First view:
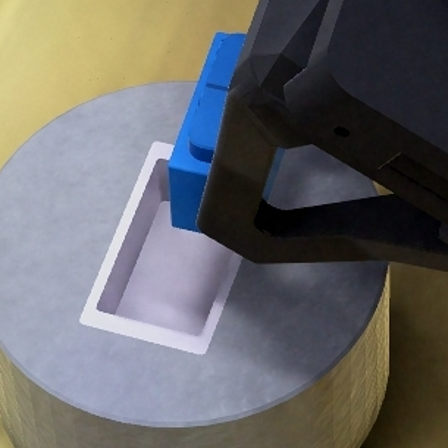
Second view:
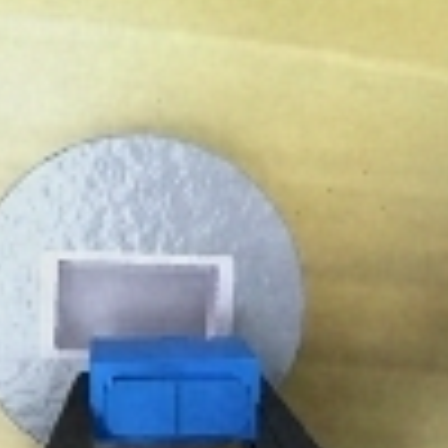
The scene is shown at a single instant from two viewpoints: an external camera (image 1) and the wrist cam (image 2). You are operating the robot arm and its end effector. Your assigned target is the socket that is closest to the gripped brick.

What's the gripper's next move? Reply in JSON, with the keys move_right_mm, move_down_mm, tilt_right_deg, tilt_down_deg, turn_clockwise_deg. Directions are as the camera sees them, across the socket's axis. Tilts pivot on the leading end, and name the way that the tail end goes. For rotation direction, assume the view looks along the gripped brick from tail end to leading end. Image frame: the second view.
{"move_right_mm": -5.5, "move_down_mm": -10.5, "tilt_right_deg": 0, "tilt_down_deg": -1, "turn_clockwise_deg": 2}
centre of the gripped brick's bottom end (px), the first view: [235, 167]
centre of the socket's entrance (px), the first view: [178, 245]
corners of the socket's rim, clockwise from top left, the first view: [157, 157], [260, 182], [200, 337], [94, 310]
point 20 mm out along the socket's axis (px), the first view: [173, 184]
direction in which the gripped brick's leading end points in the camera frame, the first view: [0.07, 0.59, 0.80]
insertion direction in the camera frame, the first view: [0.09, 0.60, 0.80]
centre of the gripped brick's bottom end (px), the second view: [168, 374]
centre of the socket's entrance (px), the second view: [136, 308]
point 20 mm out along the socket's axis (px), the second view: [140, 324]
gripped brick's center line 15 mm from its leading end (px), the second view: [174, 395]
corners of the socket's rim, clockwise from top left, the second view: [57, 259], [218, 265], [213, 354], [55, 350]
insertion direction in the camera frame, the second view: [-0.12, -0.15, 0.98]
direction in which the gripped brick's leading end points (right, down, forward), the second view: [-0.12, -0.17, 0.98]
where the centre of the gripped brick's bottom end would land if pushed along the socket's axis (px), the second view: [160, 352]
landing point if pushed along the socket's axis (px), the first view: [239, 233]
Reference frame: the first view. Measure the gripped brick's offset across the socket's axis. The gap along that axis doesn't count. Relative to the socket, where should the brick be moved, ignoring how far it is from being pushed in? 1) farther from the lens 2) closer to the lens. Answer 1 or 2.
2
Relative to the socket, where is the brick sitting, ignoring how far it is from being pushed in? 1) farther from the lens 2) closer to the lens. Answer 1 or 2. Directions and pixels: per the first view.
1
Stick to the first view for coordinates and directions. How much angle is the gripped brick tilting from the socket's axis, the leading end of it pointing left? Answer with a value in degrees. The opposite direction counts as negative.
1.0
